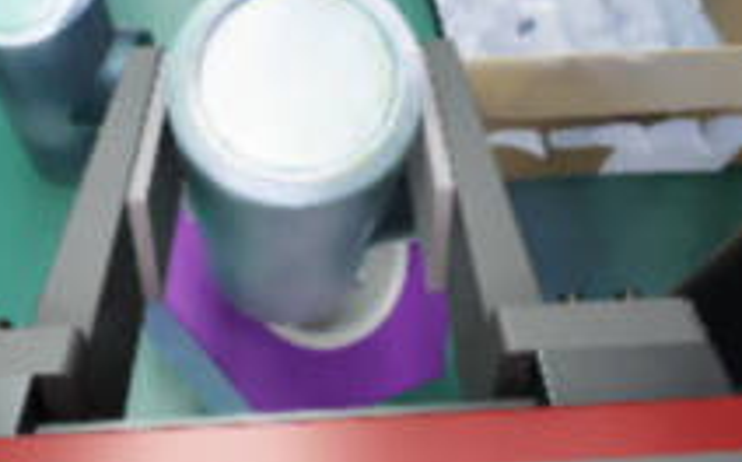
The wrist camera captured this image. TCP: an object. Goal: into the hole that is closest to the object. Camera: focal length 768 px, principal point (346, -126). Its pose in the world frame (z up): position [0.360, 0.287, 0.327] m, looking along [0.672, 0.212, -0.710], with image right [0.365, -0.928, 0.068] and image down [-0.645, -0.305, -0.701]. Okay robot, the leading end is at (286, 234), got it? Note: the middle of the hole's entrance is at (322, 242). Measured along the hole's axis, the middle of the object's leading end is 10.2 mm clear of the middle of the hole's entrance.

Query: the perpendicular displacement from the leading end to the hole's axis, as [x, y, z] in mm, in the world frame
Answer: [6.0, -12.5, -3.6]
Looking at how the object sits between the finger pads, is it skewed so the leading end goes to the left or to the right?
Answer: Left
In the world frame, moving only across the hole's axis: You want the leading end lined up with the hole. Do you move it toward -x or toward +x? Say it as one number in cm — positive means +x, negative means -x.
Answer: 0.6
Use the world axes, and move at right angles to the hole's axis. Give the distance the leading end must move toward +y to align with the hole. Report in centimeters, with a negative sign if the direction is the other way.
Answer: -1.2
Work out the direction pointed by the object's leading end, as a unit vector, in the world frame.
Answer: [0.08, 0.04, -1.00]
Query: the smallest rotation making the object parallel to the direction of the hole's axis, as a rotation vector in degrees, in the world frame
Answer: [15, 1, 1]
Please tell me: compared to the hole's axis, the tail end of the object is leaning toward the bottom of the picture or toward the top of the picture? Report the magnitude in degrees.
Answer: Up, 4.4 degrees
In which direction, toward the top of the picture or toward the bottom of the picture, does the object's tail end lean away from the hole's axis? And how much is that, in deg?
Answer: Up, 4.4 degrees
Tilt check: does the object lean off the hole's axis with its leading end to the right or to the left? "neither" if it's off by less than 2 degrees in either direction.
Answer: Right
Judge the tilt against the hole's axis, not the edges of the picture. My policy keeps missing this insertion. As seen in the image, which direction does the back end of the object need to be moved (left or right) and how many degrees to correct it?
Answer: Right, 14.2 degrees
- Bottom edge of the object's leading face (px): (282, 326)
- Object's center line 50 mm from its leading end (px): (290, 178)
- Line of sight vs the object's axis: 14.2 degrees
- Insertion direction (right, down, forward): [-0.32, 0.54, 0.78]
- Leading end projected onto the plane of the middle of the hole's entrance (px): (277, 240)
